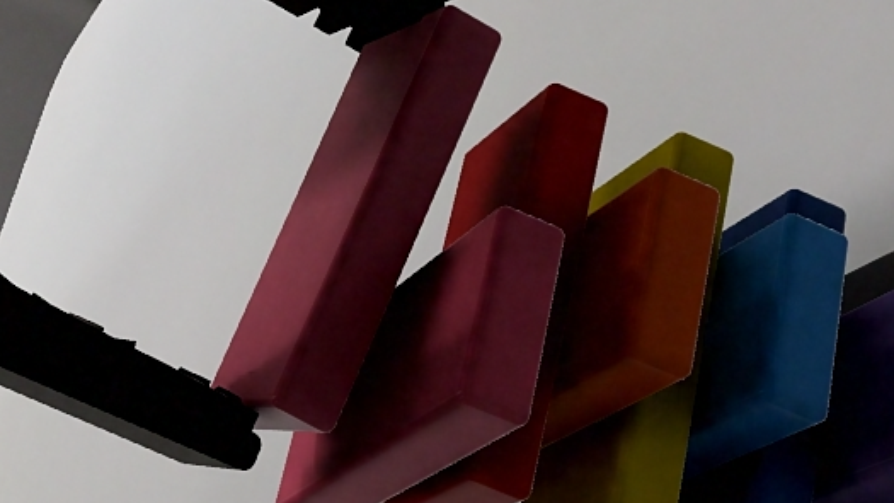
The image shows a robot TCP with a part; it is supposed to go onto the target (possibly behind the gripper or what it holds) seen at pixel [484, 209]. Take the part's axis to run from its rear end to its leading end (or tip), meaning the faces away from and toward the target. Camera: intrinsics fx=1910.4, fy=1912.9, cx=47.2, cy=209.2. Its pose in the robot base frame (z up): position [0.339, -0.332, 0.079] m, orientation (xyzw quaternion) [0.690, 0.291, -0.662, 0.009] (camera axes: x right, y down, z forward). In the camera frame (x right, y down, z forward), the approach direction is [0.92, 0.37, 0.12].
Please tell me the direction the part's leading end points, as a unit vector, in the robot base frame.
[-0.02, -0.12, -0.99]
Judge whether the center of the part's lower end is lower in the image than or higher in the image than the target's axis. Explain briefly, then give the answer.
Leading end at [379, 238], target at [484, 209]
Gap along the axis ≈ 9.7 mm
Pushed straight on, it lands at [466, 274]
Its miss has a component of 67.1 px down in the image
Scale that way ≈ 9.96 px/mm
Offset = 67.1 / 9.96 = 6.7 mm
Answer: Lower
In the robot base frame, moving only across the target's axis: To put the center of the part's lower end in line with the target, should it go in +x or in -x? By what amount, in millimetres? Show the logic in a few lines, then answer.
Move down in the image ≈ -6.7 mm, along [0.34, -0.94, 0.00]
Move away from the camera ≈ 2.8 mm, along [-0.94, -0.34, 0.00]
x: -6.7 × 0.34 + 2.8 × -0.94 = -4.9 mm
Answer: -x, 4.9 mm
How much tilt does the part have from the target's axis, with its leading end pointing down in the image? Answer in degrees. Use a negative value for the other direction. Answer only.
6
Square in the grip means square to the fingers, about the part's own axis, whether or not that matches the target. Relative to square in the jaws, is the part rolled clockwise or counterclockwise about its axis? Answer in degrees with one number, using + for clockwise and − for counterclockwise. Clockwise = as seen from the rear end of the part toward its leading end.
0
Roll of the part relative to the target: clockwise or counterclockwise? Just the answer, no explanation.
Clockwise
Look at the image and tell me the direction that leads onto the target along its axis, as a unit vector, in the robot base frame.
[0.00, 0.00, -1.00]
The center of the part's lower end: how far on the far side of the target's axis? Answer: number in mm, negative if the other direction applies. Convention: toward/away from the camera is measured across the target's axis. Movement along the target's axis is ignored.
-2.8
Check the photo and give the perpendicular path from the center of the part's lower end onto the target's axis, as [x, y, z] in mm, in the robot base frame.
[-4.9, 5.4, 0.0]
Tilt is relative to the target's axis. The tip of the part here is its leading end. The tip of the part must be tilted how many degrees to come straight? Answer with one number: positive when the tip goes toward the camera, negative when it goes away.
+4°
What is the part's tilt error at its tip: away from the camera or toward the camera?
The tip is off by 4° away from the camera.
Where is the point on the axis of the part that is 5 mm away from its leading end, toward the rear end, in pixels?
[337, 215]
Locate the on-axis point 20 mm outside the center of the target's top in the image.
[306, 134]
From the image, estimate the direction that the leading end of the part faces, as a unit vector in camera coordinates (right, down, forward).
[0.87, 0.46, 0.19]
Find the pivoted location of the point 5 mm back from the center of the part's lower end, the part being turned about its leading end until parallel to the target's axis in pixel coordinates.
[334, 219]
